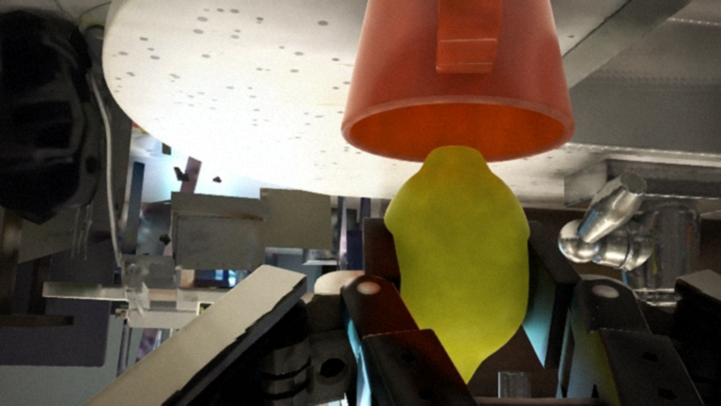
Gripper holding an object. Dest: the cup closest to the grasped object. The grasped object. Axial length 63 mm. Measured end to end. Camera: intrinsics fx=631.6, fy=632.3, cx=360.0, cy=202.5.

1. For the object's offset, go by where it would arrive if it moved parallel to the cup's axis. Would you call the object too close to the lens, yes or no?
No

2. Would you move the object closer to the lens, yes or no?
Yes
